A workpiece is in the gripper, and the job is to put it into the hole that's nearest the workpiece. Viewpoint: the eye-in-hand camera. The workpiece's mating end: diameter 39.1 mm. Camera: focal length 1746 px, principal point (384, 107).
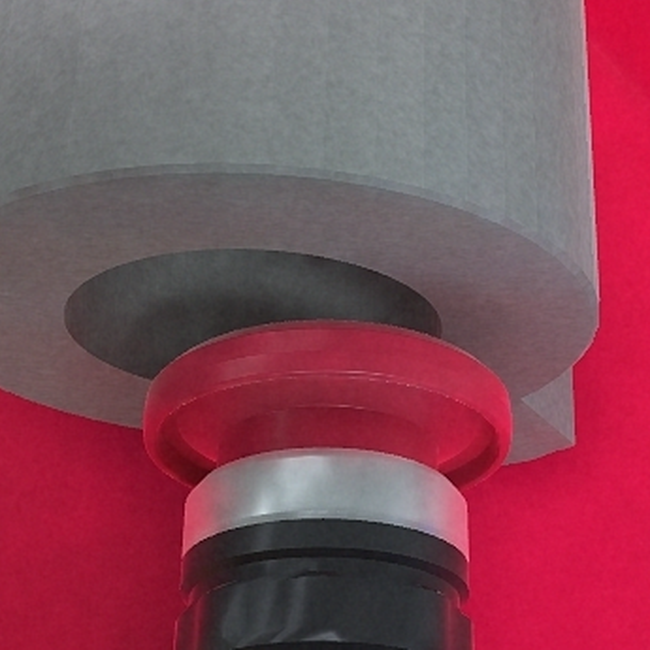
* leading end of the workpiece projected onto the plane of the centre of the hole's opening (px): (330, 337)
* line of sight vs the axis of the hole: 68°
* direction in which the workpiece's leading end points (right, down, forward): [0.00, -0.84, 0.55]
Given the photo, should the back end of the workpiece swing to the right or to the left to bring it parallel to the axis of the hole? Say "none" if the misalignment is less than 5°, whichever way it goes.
none
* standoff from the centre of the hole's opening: 5.0 mm
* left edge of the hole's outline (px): (64, 322)
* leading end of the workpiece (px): (328, 380)
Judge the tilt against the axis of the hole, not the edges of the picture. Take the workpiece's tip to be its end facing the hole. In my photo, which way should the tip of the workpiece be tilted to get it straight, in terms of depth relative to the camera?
Toward the camera
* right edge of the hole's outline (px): (441, 335)
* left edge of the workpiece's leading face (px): (165, 375)
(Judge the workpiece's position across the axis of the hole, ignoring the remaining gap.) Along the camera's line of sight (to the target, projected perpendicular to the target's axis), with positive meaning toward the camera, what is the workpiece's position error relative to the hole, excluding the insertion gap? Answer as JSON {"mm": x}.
{"mm": -1.5}
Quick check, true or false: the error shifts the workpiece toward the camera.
False
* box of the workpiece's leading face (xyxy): [165, 306, 492, 442]
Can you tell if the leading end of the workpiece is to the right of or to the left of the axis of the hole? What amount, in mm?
right, 8.4 mm
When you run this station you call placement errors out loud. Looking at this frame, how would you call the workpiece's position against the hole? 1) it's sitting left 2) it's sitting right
2
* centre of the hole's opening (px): (253, 329)
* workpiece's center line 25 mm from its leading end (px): (324, 609)
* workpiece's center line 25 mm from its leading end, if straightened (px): (321, 613)
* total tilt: 4°
